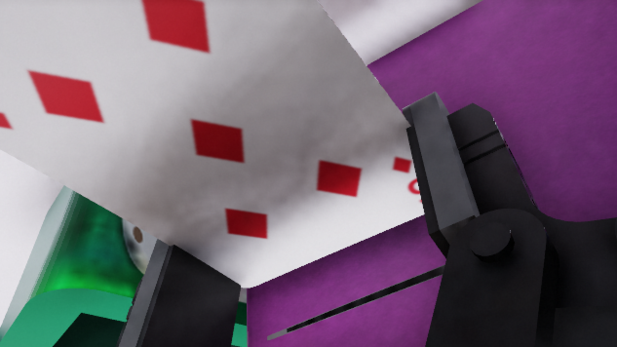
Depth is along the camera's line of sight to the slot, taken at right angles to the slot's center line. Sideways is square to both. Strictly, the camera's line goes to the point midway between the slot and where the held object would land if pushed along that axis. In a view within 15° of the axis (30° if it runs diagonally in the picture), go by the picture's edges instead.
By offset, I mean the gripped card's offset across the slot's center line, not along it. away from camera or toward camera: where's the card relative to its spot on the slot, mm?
away from camera, 10.8 mm
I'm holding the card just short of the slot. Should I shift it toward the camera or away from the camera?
I should shift it toward the camera.
